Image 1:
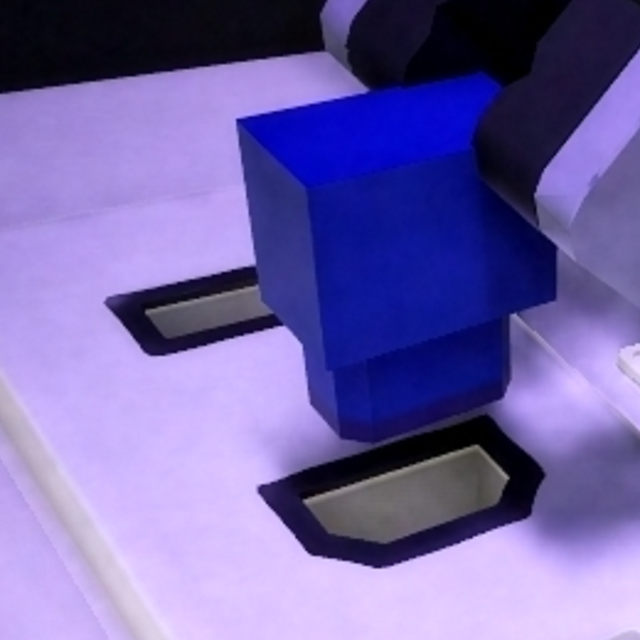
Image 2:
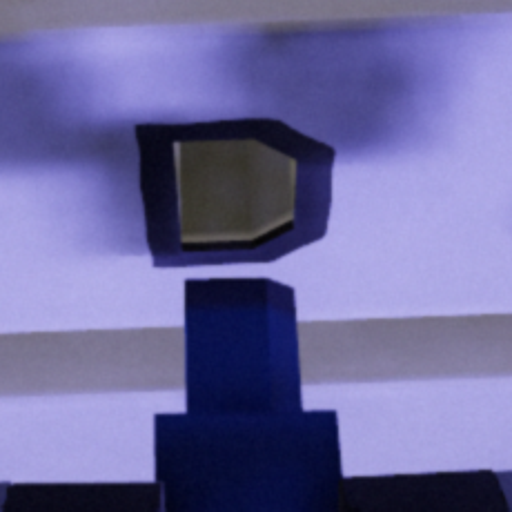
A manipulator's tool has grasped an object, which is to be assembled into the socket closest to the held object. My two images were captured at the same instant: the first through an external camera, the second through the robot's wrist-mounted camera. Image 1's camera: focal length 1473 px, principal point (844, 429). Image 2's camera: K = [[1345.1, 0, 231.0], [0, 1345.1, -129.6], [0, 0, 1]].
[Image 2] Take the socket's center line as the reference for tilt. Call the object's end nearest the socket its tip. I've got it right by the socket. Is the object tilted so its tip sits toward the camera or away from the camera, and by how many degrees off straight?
Tip toward the camera, 3°
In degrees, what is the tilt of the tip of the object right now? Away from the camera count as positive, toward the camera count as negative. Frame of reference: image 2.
-3°
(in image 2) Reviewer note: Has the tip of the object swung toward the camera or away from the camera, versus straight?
The tip has swung 3° toward the camera.
